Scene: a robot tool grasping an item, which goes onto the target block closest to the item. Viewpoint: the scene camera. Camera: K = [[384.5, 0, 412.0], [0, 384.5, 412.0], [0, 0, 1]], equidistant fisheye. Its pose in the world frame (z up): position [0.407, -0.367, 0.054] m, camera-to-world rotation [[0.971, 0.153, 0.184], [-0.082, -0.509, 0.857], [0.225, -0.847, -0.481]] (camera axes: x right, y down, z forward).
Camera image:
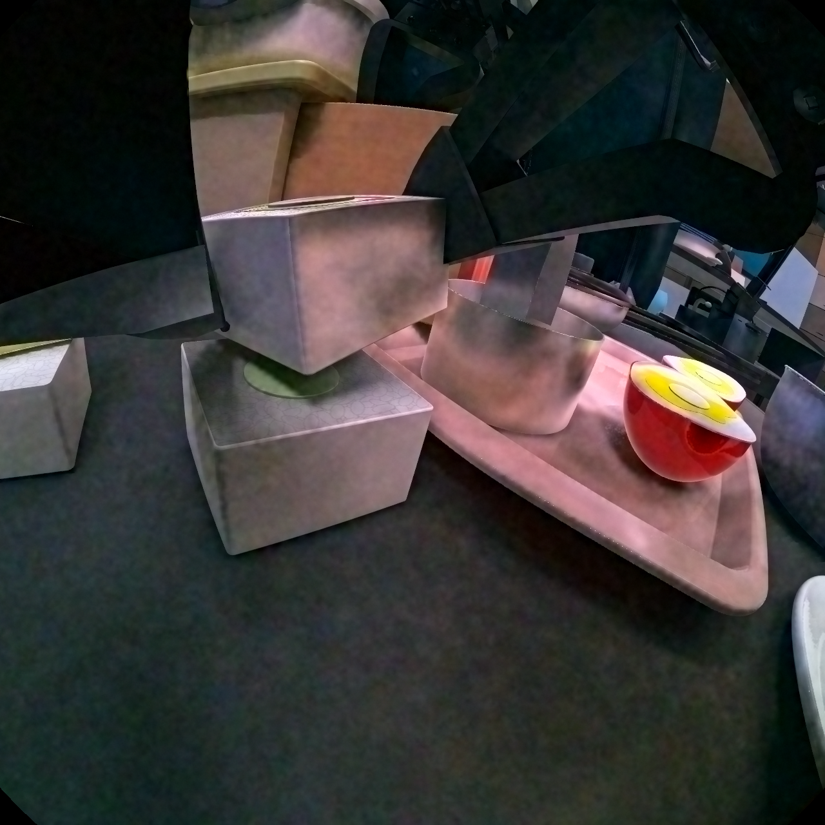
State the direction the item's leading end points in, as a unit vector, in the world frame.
[0.22, 0.08, -0.97]
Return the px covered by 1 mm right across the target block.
5.4
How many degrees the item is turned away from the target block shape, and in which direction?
15° counterclockwise
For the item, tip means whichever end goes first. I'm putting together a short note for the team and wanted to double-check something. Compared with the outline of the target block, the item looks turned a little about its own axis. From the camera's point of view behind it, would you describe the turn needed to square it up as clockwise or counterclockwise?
Clockwise
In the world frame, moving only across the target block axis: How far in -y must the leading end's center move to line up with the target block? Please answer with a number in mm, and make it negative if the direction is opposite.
12
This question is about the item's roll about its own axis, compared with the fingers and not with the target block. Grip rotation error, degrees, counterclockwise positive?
+16°
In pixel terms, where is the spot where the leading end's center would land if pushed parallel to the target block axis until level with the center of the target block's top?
[316, 345]
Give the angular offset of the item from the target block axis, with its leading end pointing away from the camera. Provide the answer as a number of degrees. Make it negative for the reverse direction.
3
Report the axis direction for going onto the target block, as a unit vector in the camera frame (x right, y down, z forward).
[-0.23, 0.85, 0.48]
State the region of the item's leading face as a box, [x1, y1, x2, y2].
[202, 282, 449, 381]
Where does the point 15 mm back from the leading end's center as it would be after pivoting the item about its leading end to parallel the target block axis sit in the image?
[332, 244]
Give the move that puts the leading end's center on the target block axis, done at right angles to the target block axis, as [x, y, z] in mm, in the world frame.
[-2.1, -12.3, 0.0]
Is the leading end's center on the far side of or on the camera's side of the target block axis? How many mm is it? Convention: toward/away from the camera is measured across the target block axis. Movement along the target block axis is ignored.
12 mm to the far side
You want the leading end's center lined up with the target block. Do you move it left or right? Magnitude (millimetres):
4 mm left
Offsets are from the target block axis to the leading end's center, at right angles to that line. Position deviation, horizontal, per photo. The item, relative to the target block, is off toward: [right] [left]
Right
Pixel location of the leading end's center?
[320, 316]
